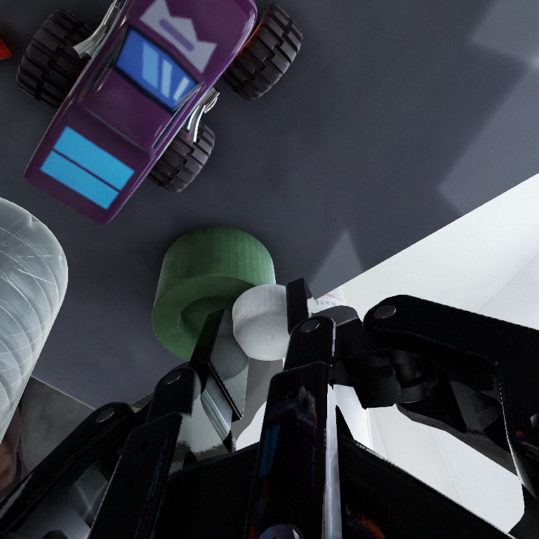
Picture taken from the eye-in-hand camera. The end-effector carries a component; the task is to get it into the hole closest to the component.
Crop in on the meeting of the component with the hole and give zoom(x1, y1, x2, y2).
zoom(70, 140, 390, 460)
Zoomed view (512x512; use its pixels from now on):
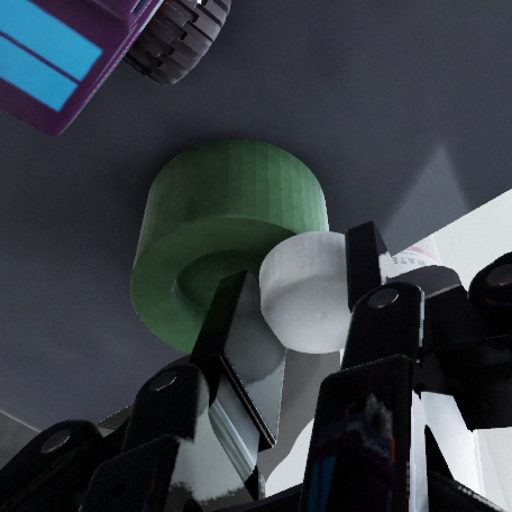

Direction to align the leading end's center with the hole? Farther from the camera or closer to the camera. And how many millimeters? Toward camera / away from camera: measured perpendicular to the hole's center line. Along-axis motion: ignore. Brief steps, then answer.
Leading end at (317, 276), hole at (234, 296)
Gap along the axis ≈ 2.0 mm
Pushed straight in, it lands at (316, 270)
Its miss has a component of 22.5 px closer to the camera
Scale that way ≈ 3.0 px/mm
Offset = 22.5 / 3.0 = 7.5 mm
So: farther, 7.5 mm

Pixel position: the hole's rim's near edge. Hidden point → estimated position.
(230, 249)

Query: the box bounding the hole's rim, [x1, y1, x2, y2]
[172, 249, 296, 337]

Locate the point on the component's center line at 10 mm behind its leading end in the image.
(320, 306)

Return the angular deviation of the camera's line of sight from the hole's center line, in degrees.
45 degrees

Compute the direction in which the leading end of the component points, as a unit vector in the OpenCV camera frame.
[-0.08, -0.61, 0.79]

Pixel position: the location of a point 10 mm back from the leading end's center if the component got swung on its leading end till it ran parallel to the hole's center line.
(320, 307)
